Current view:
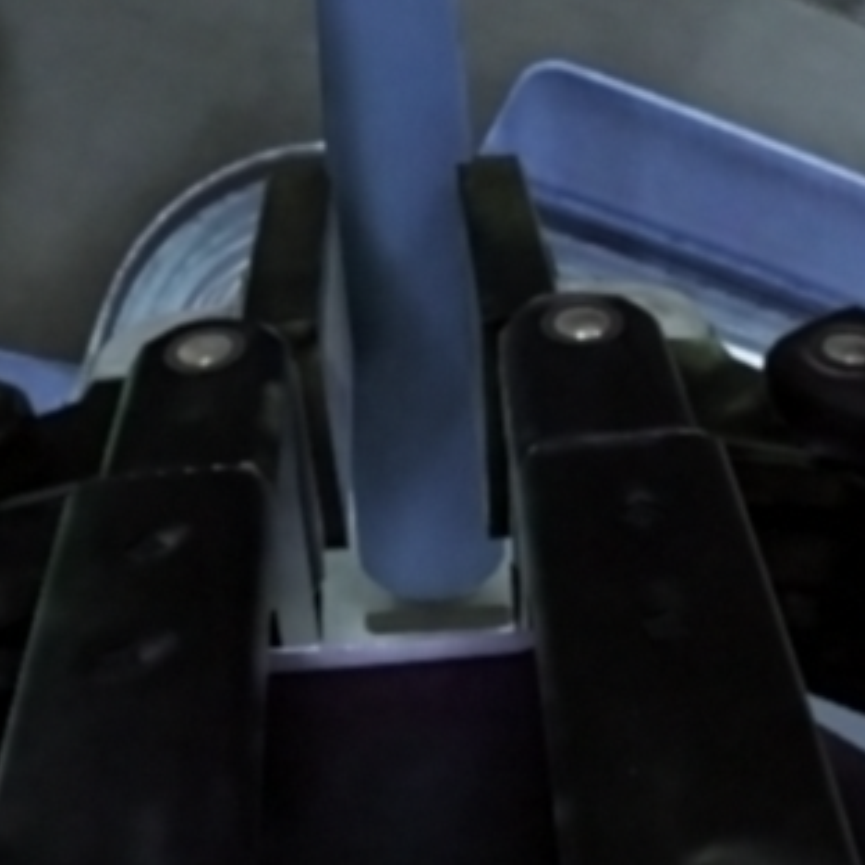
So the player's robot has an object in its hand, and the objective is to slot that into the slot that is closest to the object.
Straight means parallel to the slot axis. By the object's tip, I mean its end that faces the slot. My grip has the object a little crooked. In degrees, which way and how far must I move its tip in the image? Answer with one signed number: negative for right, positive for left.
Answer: 3°

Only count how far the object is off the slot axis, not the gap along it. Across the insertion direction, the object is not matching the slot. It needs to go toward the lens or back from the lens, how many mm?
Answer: Toward the lens, 1.6 mm.
